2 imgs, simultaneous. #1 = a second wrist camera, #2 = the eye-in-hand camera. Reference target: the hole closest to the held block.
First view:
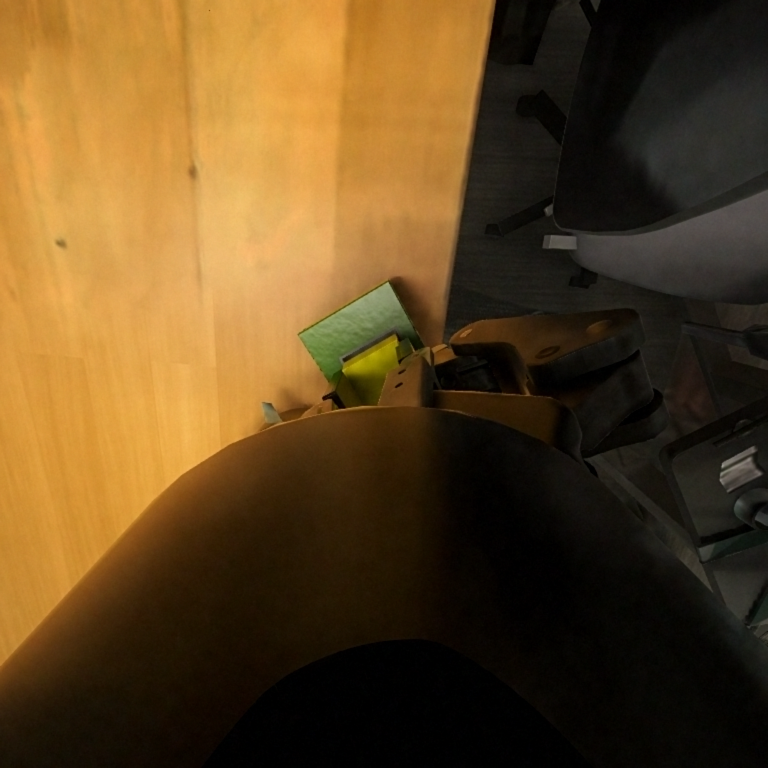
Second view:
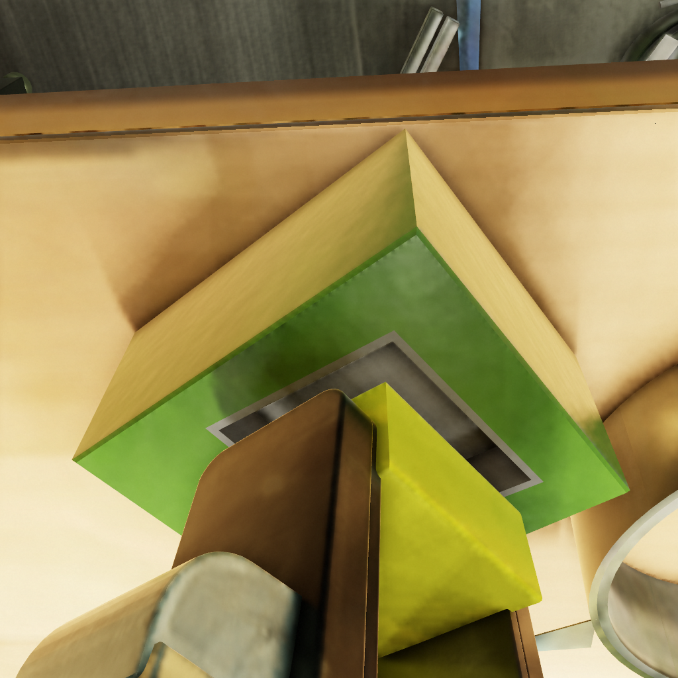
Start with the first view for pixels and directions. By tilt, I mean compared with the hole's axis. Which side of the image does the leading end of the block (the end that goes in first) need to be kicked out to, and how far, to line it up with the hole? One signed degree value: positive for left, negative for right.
-2.0°

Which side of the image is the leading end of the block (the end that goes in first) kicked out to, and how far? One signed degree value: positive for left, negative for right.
2.0°

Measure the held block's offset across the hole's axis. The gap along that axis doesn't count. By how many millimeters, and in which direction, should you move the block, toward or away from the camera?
0.6 mm away from the camera

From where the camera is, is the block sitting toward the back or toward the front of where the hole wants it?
front

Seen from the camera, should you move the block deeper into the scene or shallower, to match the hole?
Deeper
